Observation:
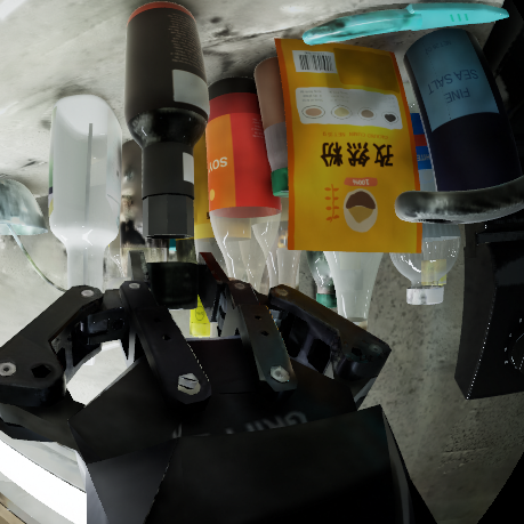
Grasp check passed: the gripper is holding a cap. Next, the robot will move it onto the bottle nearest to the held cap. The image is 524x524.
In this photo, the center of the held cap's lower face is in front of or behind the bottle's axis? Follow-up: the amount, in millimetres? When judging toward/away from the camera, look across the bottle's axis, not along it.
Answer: Unclear from this view: probably between 18.0 mm in front and 10.0 mm behind. I'd look again from closer, or from another side.
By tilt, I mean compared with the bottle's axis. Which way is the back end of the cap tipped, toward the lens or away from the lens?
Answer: Toward the lens
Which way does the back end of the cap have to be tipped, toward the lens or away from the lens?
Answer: Away from the lens
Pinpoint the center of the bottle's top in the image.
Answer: [168, 236]
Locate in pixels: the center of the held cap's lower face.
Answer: [168, 264]
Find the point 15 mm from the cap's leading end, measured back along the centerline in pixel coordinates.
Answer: [168, 292]
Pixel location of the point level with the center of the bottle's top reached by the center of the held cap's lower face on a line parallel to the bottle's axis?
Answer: [167, 236]
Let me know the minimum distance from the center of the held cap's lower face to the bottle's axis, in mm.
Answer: 0.2 mm
